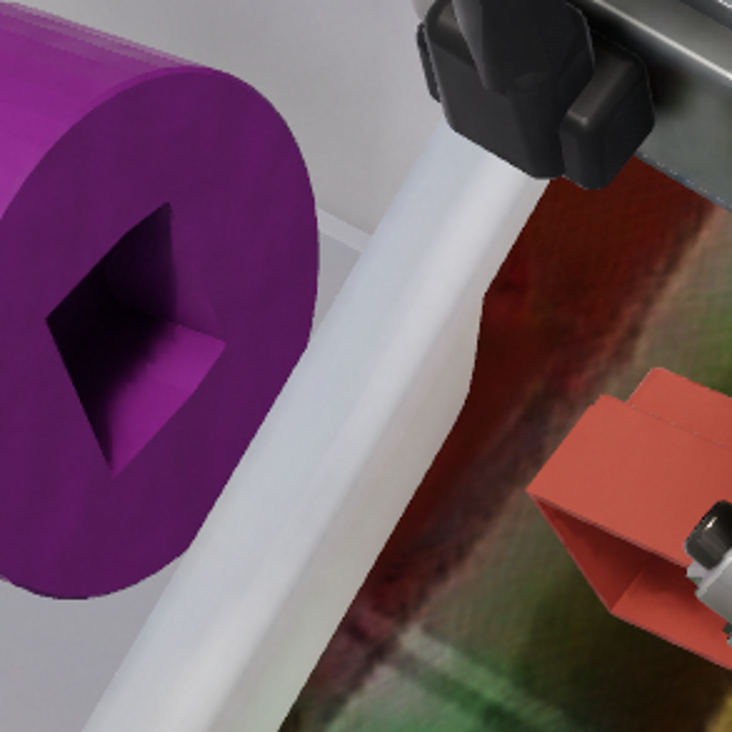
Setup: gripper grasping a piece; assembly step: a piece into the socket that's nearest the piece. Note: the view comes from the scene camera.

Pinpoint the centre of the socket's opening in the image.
(139, 336)
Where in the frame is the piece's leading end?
(621, 482)
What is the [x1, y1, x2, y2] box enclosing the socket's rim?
[44, 191, 230, 479]
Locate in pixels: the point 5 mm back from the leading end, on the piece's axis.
(657, 498)
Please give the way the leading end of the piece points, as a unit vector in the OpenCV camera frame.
[-0.68, -0.29, 0.68]
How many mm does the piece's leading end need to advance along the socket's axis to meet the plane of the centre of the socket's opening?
64 mm
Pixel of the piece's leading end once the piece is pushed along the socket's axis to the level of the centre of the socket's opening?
(156, 310)
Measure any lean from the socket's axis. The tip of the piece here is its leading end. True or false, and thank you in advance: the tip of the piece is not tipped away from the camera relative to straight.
False
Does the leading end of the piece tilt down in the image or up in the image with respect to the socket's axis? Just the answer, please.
up
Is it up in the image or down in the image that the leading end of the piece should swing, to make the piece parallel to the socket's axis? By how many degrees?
down, 3°
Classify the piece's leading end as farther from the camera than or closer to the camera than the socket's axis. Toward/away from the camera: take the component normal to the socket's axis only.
farther
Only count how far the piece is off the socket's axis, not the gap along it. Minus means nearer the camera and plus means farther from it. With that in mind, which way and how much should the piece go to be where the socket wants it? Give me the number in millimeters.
-1 mm
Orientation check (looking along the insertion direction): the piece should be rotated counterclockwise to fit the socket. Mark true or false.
False
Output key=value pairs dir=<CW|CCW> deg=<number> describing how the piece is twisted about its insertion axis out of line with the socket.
dir=CCW deg=11
